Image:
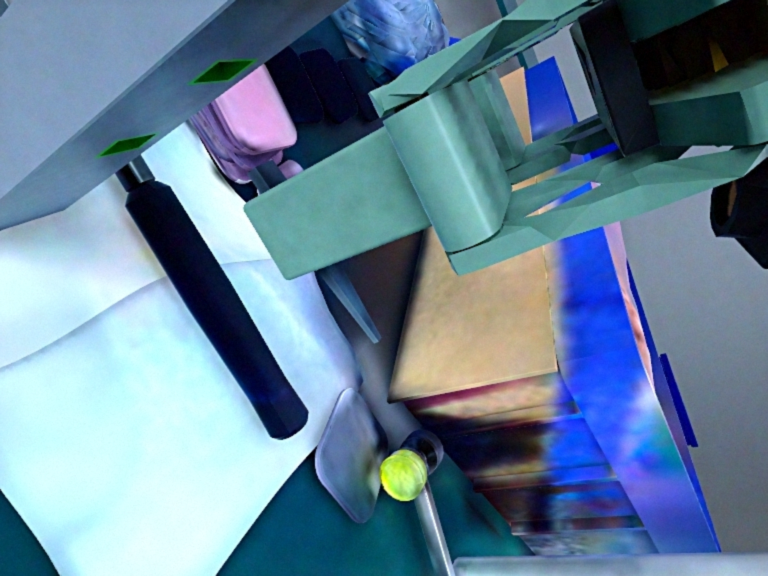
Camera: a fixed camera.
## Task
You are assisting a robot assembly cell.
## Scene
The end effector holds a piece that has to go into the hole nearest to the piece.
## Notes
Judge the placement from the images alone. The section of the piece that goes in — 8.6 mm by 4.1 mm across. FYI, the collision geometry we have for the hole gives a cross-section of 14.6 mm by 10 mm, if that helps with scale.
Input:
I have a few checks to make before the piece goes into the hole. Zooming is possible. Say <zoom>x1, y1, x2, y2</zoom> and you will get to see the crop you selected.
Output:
<zoom>110, 10, 300, 200</zoom>
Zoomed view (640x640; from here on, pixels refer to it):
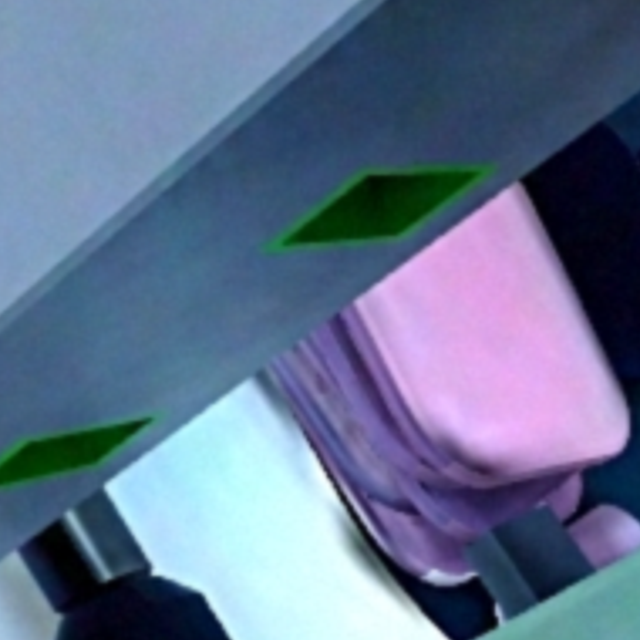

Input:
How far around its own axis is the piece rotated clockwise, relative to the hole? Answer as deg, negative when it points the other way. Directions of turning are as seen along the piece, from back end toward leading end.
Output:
-5

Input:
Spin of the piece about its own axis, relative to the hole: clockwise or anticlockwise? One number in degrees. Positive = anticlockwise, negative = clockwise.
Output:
+5

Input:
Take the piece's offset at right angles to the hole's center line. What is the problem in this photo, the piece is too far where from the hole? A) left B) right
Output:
A

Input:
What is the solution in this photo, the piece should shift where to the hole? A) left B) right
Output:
B

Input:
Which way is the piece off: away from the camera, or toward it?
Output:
away

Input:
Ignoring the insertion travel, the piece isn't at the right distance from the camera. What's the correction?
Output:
Bring it closer to the camera.

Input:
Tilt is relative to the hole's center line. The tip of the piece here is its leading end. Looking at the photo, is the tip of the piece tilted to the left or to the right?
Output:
To the left.

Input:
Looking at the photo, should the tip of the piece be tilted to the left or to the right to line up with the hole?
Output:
To the right.
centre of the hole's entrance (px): (383, 207)
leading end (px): (505, 526)
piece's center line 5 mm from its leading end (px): (541, 579)
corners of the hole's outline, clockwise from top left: (278, 245), (367, 175), (483, 171), (398, 235)
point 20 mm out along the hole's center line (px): (518, 450)
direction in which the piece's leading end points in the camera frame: [-0.53, -0.81, -0.23]
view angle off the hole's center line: 75 deg

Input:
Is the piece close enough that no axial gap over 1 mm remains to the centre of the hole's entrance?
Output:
no
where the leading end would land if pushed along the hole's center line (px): (343, 239)
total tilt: 6 deg
